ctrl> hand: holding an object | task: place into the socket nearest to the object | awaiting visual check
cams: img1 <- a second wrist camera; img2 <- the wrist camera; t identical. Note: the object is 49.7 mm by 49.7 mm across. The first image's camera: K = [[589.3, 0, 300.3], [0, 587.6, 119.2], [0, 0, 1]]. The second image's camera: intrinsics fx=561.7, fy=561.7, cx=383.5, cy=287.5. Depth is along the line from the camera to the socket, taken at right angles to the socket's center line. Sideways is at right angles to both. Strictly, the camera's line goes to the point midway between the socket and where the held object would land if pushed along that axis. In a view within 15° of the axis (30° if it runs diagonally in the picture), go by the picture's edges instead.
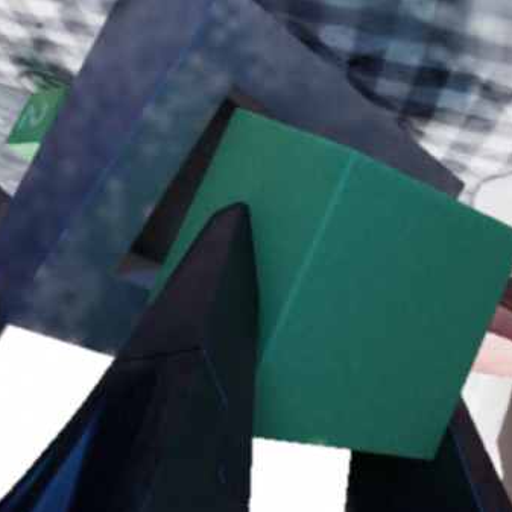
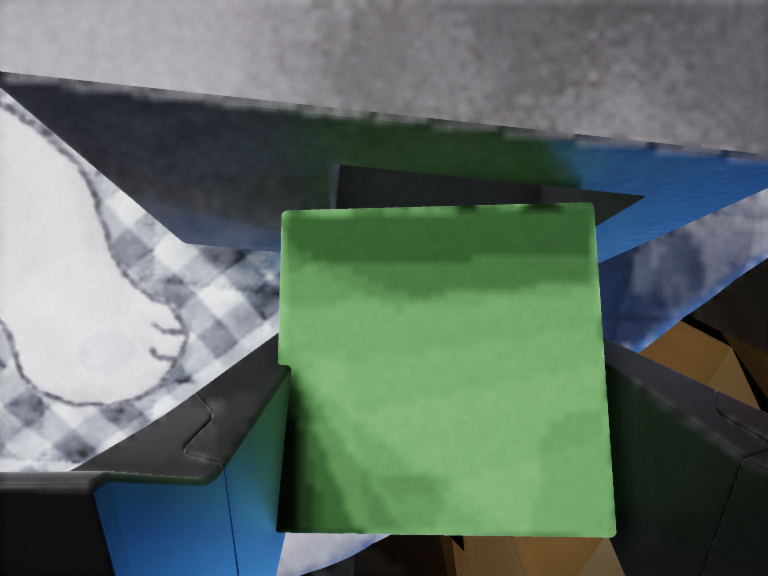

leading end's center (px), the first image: (275, 233)
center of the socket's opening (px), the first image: (253, 220)
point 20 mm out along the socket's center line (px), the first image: (296, 250)
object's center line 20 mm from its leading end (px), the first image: (315, 262)
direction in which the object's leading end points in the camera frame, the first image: [-0.49, -0.16, 0.86]
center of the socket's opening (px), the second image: (456, 223)
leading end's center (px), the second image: (432, 242)
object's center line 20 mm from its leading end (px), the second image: (434, 341)
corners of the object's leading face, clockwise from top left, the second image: (280, 209), (595, 200), (534, 265), (331, 269)
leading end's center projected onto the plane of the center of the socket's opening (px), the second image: (434, 221)
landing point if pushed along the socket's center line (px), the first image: (266, 227)
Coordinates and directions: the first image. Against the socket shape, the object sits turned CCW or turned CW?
CCW
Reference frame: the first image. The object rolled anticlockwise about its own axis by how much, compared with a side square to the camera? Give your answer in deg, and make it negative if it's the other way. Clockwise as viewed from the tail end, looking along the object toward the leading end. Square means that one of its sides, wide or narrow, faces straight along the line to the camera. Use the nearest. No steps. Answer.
+13
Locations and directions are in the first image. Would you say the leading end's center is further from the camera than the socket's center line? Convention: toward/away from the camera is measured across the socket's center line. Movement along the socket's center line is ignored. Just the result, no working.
yes
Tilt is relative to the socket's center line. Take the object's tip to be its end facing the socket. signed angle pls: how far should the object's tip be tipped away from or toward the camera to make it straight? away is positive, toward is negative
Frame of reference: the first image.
-5°
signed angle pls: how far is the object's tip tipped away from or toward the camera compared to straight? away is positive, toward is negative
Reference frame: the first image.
+5°
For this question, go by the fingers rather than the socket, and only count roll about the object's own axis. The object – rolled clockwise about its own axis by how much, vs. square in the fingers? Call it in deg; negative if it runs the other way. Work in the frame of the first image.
-6
